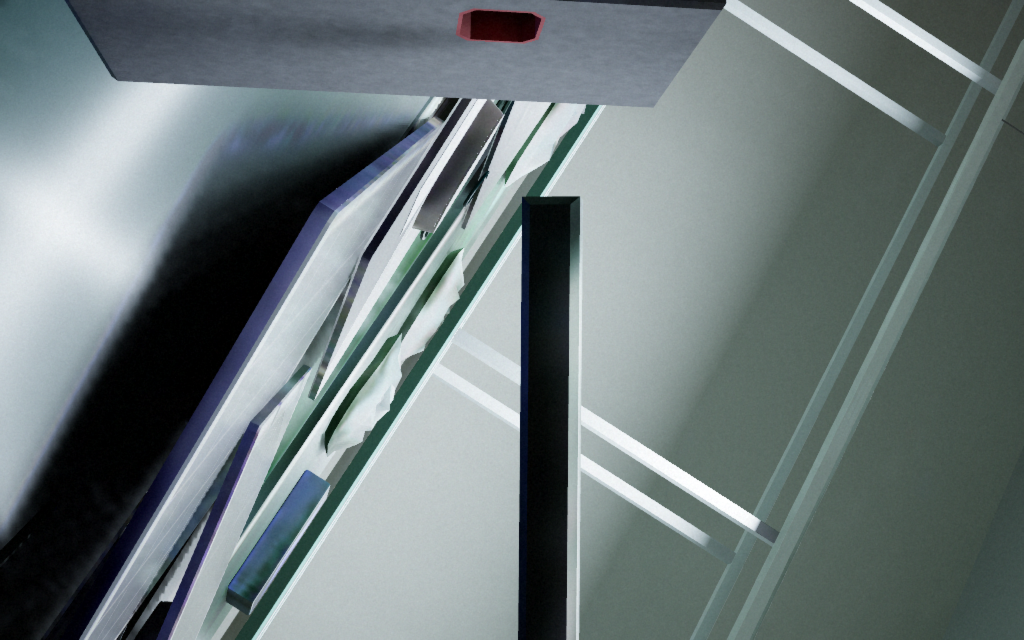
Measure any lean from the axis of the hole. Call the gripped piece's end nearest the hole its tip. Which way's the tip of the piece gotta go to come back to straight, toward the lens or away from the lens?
Away
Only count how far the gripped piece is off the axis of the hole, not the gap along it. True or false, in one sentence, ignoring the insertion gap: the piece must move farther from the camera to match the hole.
False, it must not move farther from the camera.
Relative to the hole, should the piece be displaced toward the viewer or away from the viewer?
Toward the viewer
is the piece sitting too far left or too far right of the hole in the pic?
too far right
